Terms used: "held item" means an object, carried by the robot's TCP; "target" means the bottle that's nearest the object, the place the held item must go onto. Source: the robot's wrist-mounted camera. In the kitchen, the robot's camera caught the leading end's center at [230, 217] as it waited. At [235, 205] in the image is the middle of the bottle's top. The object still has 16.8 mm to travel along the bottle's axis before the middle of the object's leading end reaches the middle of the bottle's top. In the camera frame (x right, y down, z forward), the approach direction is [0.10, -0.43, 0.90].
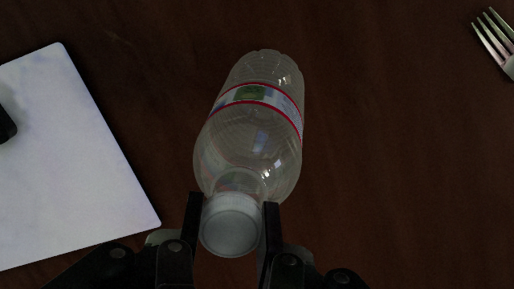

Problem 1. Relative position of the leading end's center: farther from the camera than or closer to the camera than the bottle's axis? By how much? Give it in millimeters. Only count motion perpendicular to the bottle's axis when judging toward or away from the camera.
4.1 mm closer
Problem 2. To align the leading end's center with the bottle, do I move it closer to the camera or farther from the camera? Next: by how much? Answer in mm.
4.1 mm farther
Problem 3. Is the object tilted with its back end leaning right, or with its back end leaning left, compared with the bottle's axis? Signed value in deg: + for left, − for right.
-7.1
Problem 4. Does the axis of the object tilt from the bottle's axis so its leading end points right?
no
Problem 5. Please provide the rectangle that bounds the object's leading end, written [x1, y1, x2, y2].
[198, 190, 262, 243]
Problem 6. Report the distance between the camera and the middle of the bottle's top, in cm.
22.5 cm
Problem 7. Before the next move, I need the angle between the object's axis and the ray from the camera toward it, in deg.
34.8
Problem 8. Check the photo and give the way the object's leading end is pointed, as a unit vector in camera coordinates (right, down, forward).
[-0.03, -0.43, 0.90]
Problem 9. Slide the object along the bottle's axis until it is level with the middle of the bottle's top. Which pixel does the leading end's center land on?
[236, 197]
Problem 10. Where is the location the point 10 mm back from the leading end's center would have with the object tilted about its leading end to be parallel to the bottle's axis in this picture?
[227, 231]
